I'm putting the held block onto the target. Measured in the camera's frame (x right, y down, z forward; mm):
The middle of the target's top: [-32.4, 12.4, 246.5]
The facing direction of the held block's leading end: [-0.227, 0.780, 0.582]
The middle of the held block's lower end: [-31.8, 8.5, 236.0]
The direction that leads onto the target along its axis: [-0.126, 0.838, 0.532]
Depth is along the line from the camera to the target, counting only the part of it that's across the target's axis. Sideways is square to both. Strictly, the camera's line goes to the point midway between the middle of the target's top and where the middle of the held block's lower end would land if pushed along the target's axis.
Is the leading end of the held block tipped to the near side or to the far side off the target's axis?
far side
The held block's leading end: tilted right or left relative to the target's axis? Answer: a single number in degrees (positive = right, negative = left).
-5.6
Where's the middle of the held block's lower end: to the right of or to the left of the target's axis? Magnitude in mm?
1.1 mm left
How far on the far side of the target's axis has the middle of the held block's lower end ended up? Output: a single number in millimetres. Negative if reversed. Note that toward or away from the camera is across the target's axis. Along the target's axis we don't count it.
-6.7
